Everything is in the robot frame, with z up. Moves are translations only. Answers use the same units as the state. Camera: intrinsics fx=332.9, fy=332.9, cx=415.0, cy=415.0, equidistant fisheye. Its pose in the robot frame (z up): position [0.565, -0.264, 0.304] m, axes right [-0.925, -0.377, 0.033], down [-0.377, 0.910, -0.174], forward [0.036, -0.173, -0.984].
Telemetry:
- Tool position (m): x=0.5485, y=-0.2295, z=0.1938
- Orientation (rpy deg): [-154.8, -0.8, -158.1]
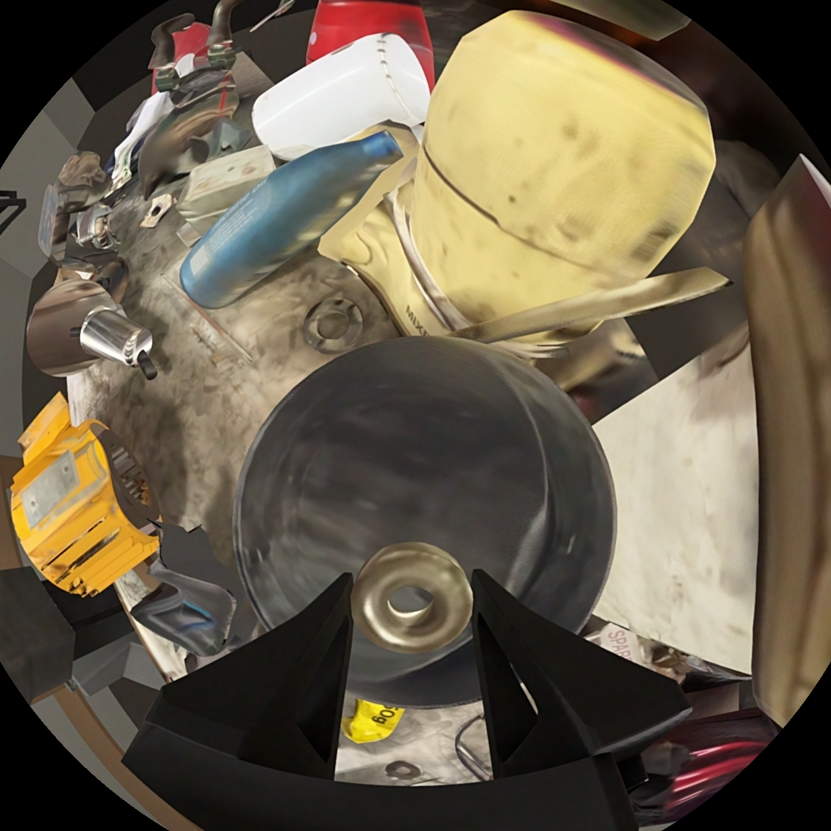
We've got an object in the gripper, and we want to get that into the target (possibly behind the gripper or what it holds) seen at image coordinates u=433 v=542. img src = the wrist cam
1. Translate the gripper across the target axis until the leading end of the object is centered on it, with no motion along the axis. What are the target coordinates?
x=0.5478, y=-0.2489, z=0.1938
